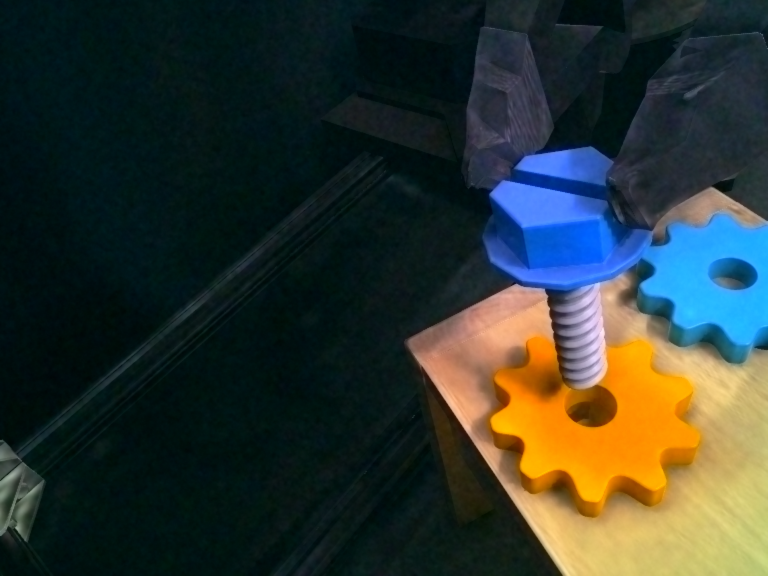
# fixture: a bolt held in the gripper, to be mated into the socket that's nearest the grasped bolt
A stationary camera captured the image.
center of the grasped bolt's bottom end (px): (582, 375)
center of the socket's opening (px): (590, 404)
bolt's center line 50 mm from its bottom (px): (561, 223)
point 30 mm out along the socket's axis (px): (594, 335)
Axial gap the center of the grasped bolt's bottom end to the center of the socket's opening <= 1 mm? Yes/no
no
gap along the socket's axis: 12.4 mm
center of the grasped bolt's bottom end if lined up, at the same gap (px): (591, 378)
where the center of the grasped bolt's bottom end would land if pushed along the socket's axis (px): (581, 401)
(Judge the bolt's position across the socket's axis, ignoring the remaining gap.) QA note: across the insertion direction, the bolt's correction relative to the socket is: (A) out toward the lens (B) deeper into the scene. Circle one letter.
A
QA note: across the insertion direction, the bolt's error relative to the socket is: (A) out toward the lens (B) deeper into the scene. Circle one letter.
B
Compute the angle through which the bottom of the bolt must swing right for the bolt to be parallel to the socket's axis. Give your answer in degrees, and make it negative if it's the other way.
-6
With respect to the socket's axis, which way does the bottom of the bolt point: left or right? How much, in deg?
right, 6°
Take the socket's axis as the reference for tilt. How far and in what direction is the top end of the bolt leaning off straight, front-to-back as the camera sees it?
3° away from the camera
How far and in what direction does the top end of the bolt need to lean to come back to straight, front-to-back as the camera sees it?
3° toward the camera
